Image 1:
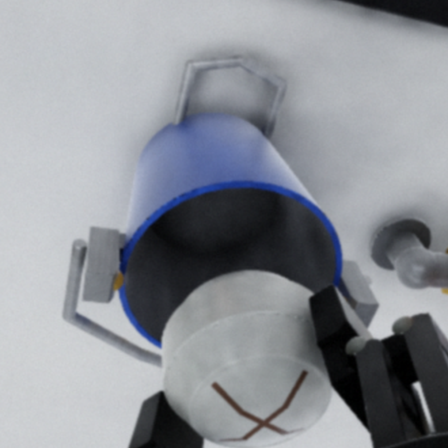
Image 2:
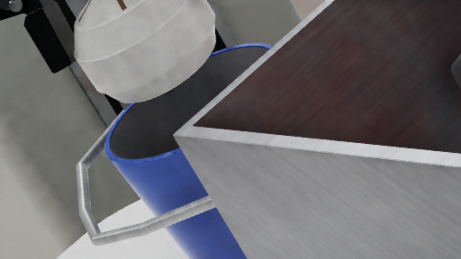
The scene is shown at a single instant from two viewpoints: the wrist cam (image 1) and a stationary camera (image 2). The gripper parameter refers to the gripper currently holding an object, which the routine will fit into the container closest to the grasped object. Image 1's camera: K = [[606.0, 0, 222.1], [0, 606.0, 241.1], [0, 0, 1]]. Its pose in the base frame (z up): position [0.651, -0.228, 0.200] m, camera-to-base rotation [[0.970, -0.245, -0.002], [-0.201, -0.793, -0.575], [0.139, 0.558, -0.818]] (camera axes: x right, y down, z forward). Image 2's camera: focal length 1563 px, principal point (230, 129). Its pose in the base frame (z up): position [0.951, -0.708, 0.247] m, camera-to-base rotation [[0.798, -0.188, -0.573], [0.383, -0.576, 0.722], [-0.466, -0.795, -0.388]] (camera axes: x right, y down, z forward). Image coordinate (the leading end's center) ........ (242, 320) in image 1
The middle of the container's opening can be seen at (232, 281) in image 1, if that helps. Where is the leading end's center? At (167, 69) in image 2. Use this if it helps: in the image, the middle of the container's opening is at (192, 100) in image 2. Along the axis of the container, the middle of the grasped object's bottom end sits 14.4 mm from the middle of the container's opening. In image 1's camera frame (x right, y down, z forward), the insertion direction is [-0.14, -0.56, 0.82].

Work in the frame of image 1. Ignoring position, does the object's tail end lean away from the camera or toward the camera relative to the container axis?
Away
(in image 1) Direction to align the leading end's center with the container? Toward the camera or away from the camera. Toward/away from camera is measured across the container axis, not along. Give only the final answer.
Toward
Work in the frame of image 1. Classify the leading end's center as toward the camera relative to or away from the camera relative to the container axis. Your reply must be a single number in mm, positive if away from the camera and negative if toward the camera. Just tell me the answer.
+2.7
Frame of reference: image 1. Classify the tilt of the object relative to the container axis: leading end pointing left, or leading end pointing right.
Right
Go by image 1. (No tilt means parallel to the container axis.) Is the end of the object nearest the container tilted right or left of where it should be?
right
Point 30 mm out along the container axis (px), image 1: (250, 354)
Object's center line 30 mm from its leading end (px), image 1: (261, 409)
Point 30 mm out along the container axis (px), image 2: (147, 25)
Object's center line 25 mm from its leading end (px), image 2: (126, 7)
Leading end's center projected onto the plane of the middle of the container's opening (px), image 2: (188, 105)
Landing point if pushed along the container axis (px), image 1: (234, 288)
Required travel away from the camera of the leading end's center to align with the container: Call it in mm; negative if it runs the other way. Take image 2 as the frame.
+2.1
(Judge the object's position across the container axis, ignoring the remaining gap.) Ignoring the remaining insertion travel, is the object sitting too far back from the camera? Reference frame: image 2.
No.
